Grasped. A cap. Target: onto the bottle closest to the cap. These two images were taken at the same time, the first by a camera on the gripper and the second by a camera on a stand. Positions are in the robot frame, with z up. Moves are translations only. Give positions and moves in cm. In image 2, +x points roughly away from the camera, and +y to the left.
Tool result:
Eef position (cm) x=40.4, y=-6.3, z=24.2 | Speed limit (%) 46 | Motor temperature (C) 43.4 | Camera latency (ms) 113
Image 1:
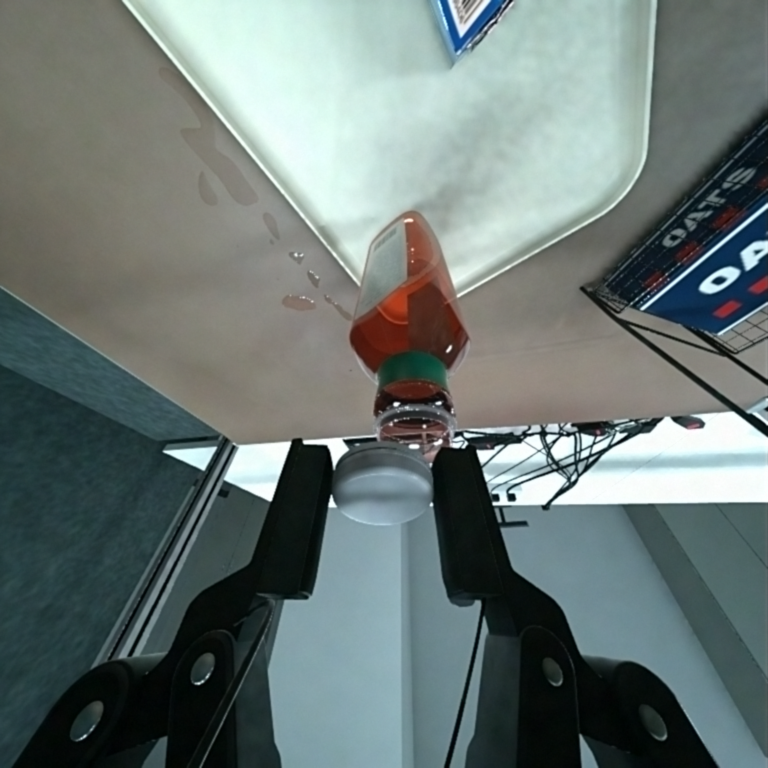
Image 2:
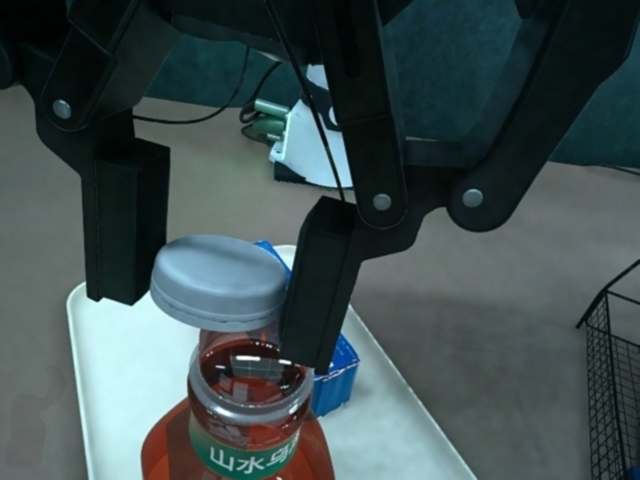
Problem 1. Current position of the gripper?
x=40.4, y=-6.3, z=24.2
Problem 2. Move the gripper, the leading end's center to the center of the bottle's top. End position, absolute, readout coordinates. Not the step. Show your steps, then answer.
Now at x=40.4, y=-6.3, z=24.2
Move by x=-0.6, y=-1.4, z=-1.0
x: 40.4 - 0.6 = 39.8
y: -6.3 - 1.4 = -7.7
z: 24.2 - 1.0 = 23.2
So: x=39.8, y=-7.7, z=23.2
